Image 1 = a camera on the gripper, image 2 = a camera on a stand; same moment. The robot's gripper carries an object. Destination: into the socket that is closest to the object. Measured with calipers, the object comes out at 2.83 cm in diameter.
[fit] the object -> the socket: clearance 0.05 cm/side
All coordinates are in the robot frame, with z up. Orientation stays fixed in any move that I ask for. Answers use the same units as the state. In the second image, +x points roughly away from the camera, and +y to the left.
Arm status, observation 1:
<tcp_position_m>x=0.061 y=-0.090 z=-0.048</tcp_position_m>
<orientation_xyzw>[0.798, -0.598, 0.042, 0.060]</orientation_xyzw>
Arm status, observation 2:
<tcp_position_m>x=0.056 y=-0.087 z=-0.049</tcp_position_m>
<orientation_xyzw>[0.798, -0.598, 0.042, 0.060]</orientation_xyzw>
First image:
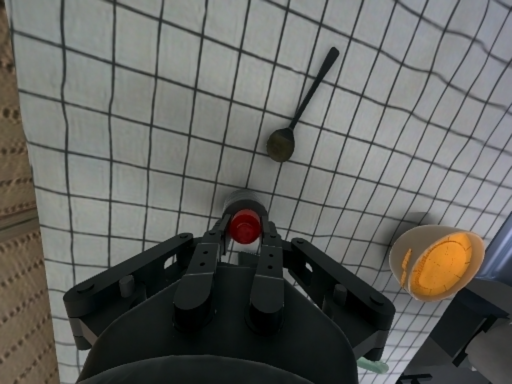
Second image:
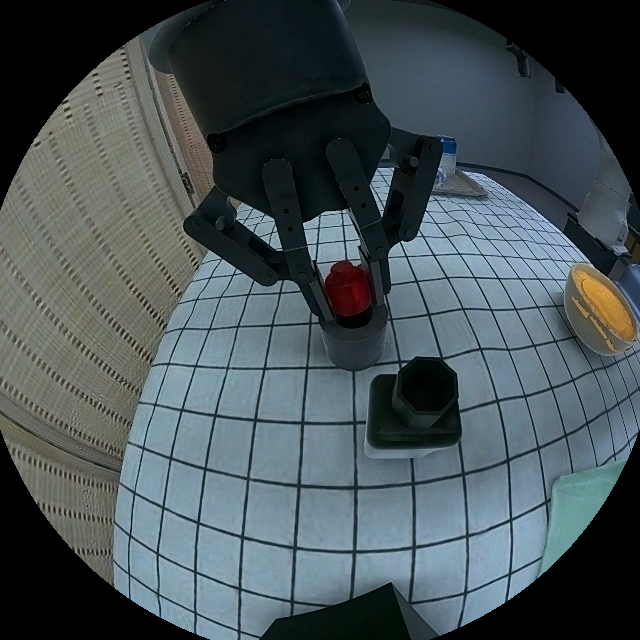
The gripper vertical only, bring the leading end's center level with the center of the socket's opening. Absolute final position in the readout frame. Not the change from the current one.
x=0.056 y=-0.087 z=-0.057
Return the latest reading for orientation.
[0.798, -0.598, 0.042, 0.060]
